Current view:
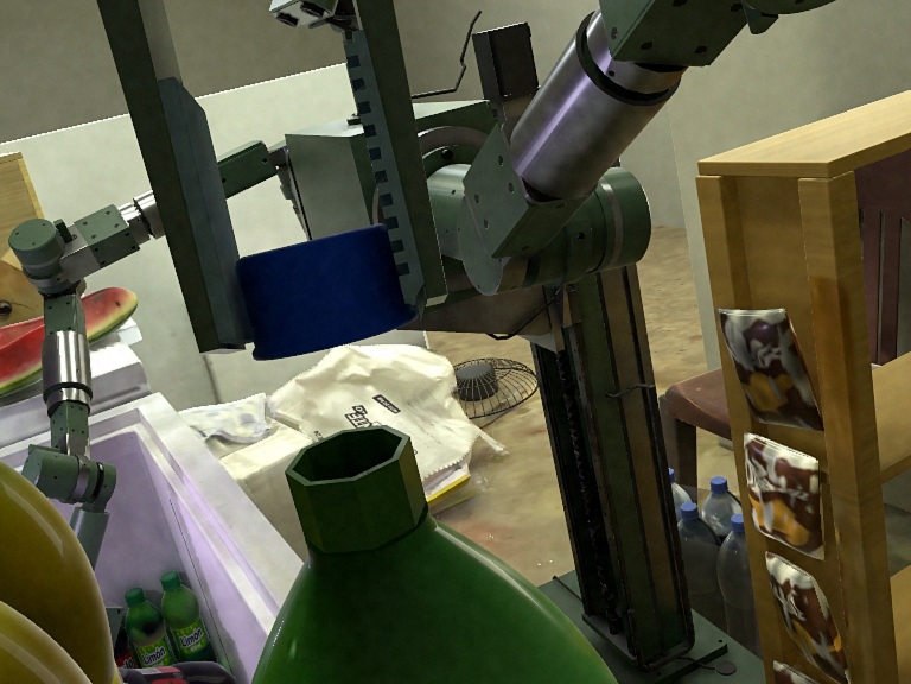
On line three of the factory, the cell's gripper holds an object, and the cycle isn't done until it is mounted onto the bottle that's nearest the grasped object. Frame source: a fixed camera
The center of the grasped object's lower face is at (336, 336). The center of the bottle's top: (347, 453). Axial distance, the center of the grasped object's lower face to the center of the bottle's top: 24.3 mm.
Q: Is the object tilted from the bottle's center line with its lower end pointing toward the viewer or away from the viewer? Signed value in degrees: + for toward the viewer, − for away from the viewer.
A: 10

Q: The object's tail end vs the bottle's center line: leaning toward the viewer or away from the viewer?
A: Away

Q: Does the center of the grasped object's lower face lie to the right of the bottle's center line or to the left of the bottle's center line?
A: Right

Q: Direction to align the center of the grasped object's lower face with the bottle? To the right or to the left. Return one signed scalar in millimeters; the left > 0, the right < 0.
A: 3.9

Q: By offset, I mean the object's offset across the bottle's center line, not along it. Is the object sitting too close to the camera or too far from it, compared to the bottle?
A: Too close
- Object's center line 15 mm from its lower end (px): (316, 258)
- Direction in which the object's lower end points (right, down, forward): [0.23, 0.96, 0.14]
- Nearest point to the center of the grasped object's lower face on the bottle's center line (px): (315, 339)
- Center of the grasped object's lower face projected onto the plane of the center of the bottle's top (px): (368, 451)
